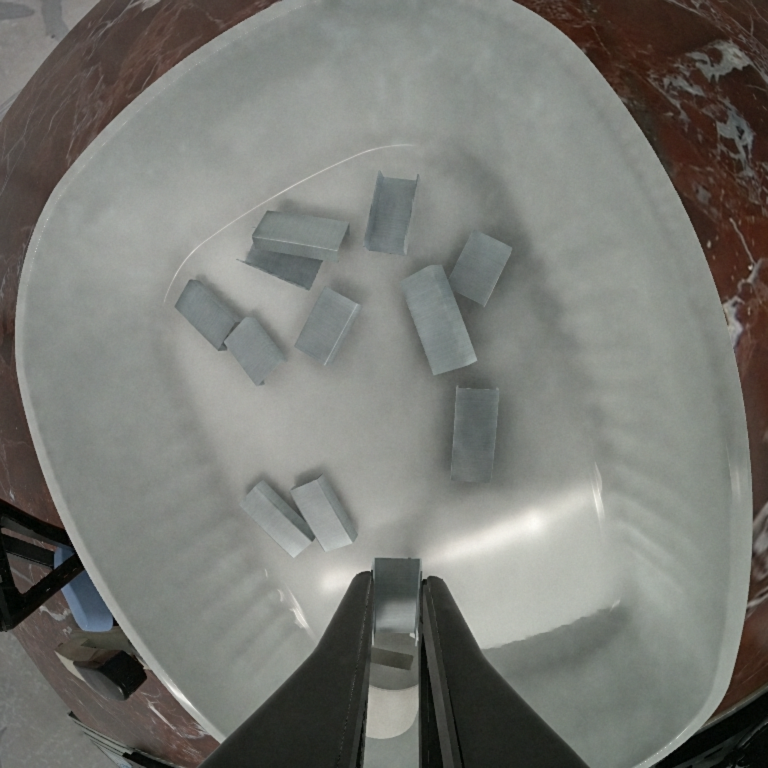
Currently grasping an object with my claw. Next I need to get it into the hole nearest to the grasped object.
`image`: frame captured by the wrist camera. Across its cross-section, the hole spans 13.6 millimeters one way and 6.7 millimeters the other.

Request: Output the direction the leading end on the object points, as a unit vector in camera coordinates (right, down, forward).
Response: [-0.01, 0.99, 0.15]

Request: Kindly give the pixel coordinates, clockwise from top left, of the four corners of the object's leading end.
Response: (373, 631), (416, 632), (416, 646), (372, 645)

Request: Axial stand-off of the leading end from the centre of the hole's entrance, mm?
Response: 7.5 mm

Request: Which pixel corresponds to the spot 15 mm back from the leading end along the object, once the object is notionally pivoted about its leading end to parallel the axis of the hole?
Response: (401, 603)

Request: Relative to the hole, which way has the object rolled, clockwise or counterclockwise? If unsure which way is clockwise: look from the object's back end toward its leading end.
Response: counterclockwise

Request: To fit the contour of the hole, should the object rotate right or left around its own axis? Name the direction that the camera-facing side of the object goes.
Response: left

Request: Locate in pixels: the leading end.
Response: (394, 638)

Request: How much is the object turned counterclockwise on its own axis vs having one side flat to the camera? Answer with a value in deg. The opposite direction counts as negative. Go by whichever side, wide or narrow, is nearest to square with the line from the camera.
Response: -0.2

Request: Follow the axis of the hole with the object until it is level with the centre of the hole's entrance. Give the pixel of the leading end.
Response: (391, 654)

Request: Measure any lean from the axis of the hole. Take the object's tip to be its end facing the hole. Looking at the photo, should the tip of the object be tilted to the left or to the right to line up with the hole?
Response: To the left.

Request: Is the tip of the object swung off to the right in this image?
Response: Yes.

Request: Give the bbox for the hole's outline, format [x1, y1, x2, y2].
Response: [366, 646, 413, 670]

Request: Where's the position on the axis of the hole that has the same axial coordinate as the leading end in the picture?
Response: (393, 643)

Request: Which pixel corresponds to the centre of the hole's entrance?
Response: (390, 658)

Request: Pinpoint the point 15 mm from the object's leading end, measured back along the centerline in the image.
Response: (395, 603)

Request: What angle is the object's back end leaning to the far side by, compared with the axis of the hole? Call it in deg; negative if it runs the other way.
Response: -1.2

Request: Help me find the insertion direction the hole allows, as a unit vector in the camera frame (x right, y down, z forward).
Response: [-0.11, 0.98, 0.14]

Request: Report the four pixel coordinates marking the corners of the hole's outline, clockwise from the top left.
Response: (371, 646), (413, 655), (410, 670), (366, 661)

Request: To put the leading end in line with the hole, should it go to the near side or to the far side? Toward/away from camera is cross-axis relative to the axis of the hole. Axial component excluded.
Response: near side

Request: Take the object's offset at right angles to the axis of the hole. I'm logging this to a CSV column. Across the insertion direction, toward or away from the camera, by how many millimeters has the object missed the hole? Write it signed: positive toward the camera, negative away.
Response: -2.1
